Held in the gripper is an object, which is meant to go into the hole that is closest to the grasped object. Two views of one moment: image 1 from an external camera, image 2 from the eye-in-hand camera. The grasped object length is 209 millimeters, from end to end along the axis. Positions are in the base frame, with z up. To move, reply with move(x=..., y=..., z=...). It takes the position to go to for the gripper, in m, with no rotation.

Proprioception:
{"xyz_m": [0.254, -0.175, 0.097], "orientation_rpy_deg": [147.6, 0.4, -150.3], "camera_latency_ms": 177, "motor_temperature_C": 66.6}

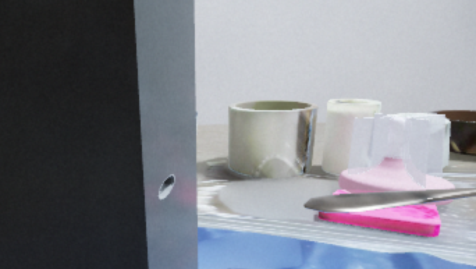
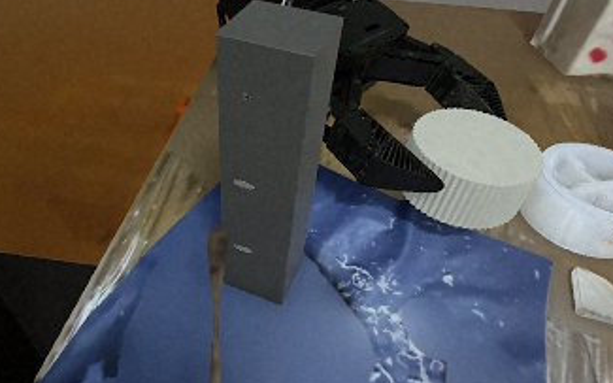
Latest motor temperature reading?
66.6 C
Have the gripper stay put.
move(x=0.254, y=-0.175, z=0.097)
